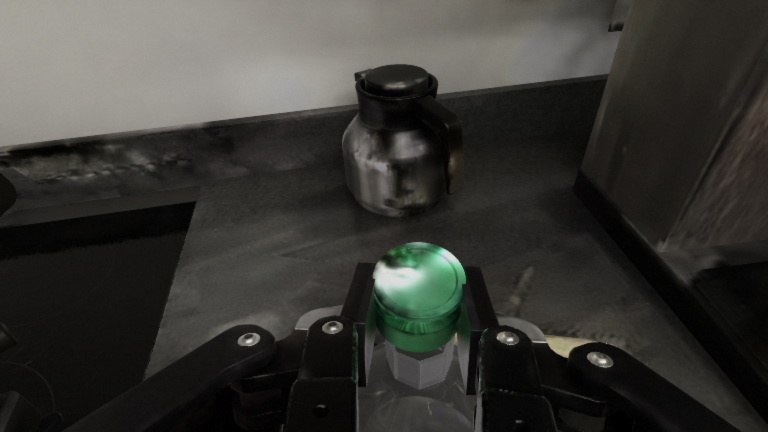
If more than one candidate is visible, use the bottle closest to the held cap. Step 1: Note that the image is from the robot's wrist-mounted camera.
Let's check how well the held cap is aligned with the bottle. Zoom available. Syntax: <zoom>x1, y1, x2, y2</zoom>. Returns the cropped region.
<zoom>320, 250, 490, 420</zoom>
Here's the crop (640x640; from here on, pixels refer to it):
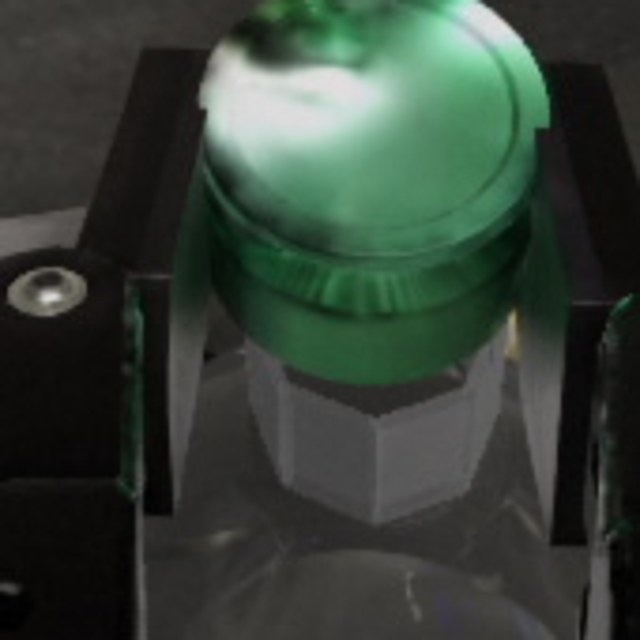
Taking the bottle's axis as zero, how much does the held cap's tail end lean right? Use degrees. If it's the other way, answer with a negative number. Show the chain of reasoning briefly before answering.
Bottom at [365, 231]
10 mm back along its center line: [367, 169]
If it were straight, that would be at [366, 159]
The difference has a component of 1.2 px right
At about 11.39 px/mm, that's 1.2 / 11.39 = 0.1 mm
Its tail end leans asin(0.1 / 10) = 1° that way, so its bottom points left
Final answer: 1
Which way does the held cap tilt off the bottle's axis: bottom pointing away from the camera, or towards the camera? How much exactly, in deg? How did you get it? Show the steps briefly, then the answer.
Bottom at [365, 231]
10 mm back along its center line: [367, 169]
If it were straight, that would be at [366, 159]
The difference has a component of 9.6 px towards the camera
At about 8.79 px/mm, that's 9.6 / 8.79 = 1.1 mm
Its tail end leans asin(1.1 / 10) = 6° that way, so its bottom points away from the camera
Final answer: away, 6°
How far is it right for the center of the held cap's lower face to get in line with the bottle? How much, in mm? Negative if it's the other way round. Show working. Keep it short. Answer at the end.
Bottom at [365, 231], bottle at [375, 311]
Gap along the axis ≈ 9.6 mm
Pushed straight on, it lands at [364, 293]
Its miss has a component of 10.7 px left
Scale that way ≈ 10.48 px/mm
Offset = 10.7 / 10.48 = 1.0 mm
Final answer: 1.0
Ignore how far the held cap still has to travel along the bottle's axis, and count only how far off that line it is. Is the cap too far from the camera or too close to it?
Too far from the camera, by 2.0 mm.
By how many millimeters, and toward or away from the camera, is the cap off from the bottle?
2.0 mm away from the camera.
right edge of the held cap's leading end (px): [533, 237]
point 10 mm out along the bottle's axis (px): [376, 246]
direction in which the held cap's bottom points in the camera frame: [0.04, 0.71, 0.71]
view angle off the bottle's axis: 35°
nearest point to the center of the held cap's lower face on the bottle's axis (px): [376, 249]
